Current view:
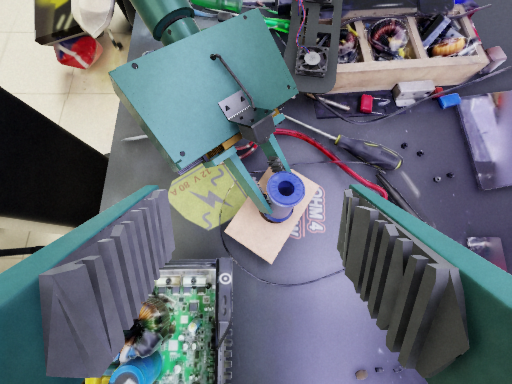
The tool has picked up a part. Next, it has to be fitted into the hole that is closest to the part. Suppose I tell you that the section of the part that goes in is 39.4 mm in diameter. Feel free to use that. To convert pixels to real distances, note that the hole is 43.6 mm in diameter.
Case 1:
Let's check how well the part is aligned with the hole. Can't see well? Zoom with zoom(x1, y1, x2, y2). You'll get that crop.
zoom(220, 160, 320, 260)
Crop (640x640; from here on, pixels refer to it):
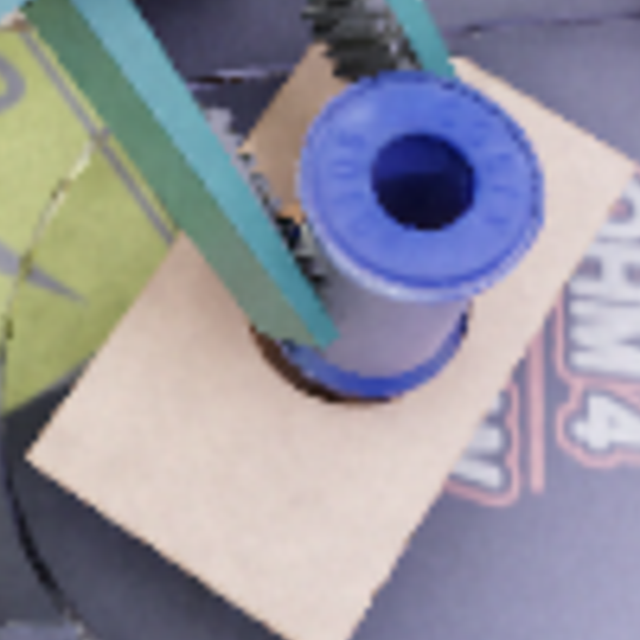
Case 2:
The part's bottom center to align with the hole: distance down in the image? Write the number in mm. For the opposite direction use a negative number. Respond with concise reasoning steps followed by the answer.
Bottom at (366, 299), hole at (354, 294)
Gap along the axis ≈ 4.4 mm
Pushed straight in, it lands at (364, 303)
Its miss has a component of 9.1 px down in the image
Scale that way ≈ 5.04 px/mm
Offset = 9.1 / 5.04 = 1.8 mm
Answer: -1.8
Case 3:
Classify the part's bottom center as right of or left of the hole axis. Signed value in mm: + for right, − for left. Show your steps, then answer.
Bottom at (366, 299), hole at (354, 294)
Gap along the axis ≈ 4.4 mm
Pushed straight in, it lands at (364, 303)
Its miss has a component of 10.0 px right
Scale that way ≈ 5.14 px/mm
Offset = 10.0 / 5.14 = 1.9 mm
Answer: 1.9
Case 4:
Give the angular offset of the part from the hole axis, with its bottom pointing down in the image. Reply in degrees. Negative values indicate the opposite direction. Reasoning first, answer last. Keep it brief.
Bottom at (366, 299)
50 mm back along its center line: (422, 189)
If it were straight, that would be at (396, 234)
The difference has a component of 46.1 px up in the image
At about 6.06 px/mm, that's 46.1 / 6.06 = 7.6 mm
Its top leans asin(7.6 / 50) = 9° that way, so its bottom points down in the image
Answer: 9
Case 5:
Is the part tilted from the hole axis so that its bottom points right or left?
Left
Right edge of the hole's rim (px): (466, 294)
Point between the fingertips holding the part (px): (382, 255)
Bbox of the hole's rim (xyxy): [244, 187, 466, 406]
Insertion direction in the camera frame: [0.00, 0.27, 0.96]
